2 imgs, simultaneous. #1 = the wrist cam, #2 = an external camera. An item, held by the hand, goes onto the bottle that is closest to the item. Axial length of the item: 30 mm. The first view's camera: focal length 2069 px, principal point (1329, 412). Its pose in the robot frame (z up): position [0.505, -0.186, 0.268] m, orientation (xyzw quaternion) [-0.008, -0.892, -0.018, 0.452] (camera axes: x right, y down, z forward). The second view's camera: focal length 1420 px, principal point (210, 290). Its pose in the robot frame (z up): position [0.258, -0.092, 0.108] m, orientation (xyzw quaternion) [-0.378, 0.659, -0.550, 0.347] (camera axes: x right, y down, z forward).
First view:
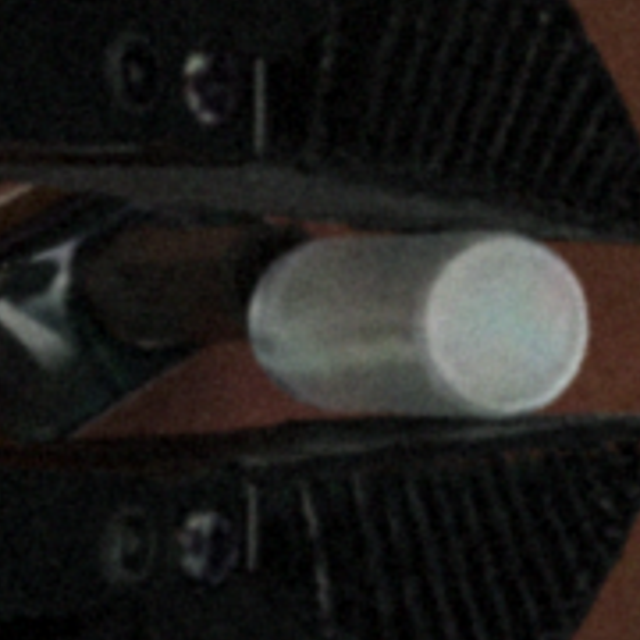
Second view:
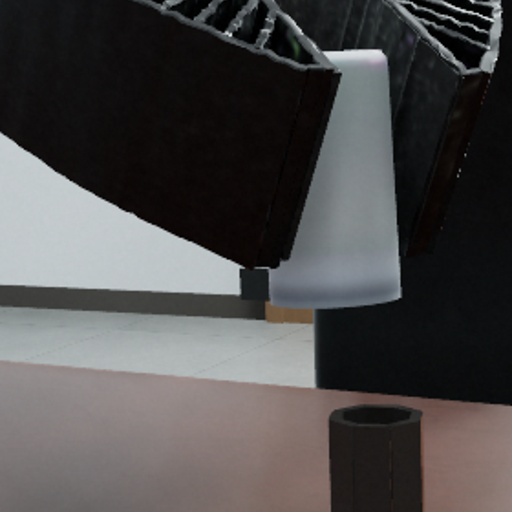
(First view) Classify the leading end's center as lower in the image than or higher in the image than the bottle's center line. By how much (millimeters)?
Lower, 4.1 mm
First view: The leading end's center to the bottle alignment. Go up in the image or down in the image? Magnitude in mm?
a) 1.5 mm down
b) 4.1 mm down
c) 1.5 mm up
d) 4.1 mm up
d
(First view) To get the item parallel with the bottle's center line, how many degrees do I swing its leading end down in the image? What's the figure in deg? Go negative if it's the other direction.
0
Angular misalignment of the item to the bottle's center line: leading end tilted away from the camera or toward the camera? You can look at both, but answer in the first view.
Away
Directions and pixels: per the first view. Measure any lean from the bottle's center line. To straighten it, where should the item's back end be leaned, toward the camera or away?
It should be leaned away from the camera.
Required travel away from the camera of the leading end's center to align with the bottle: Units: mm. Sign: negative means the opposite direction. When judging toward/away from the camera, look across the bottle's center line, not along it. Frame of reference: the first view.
2.2
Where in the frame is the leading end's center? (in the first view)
(339, 324)
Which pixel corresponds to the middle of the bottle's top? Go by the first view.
(279, 282)
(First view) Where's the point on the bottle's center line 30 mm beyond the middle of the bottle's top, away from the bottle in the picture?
(449, 278)
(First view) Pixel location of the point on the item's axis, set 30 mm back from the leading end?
(508, 324)
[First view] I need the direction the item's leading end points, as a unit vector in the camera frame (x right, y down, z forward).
[-0.78, -0.03, 0.63]
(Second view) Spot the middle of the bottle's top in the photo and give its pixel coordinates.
(375, 415)
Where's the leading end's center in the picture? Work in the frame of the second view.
(335, 299)
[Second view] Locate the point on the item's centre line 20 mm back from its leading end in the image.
(326, 137)
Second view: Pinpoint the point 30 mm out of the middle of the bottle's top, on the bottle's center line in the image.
(369, 176)
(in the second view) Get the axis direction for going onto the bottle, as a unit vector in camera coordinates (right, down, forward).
[0.04, 0.99, 0.15]
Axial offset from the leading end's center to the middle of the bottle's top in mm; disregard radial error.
15.0 mm
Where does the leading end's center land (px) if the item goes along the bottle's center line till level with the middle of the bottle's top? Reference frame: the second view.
(338, 416)
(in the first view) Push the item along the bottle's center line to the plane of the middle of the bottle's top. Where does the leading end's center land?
(258, 324)
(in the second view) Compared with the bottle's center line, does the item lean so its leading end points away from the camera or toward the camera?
Toward
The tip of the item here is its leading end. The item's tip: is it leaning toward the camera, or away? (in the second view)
toward
